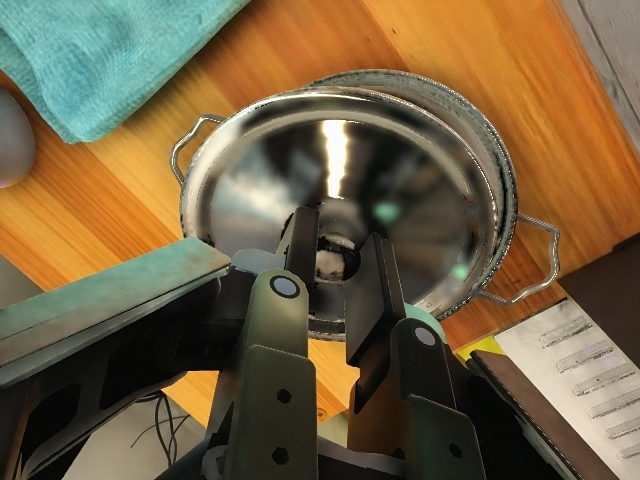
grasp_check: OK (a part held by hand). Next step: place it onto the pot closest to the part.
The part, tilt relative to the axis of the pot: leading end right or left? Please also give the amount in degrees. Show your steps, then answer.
Leading end at (334, 237)
10 mm back along its center line: (332, 257)
If it were straight, that would be at (332, 251)
The difference has a component of 0.6 px left
At about 3.28 px/mm, that's 0.6 / 3.28 = 0.2 mm
Its rear end leans asin(0.2 / 10) = 1° that way, so its leading end points right
=> 1 degree right
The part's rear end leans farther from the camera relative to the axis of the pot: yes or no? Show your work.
Leading end at (334, 237)
10 mm back along its center line: (332, 257)
If it were straight, that would be at (332, 251)
The difference has a component of 6.6 px farther from the camera
At about 2.91 px/mm, that's 6.6 / 2.91 = 2.3 mm
Its rear end leans asin(2.3 / 10) = 13° that way, so its leading end points closer to the camera
=> Yes
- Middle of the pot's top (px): (368, 223)
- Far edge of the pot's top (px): (362, 339)
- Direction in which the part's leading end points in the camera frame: [0.10, -0.63, 0.77]
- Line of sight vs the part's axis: 39 degrees
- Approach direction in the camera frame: [0.08, -0.43, 0.90]
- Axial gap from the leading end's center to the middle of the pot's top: 11.4 mm
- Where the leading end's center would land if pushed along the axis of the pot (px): (336, 223)
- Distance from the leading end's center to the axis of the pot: 11.2 mm
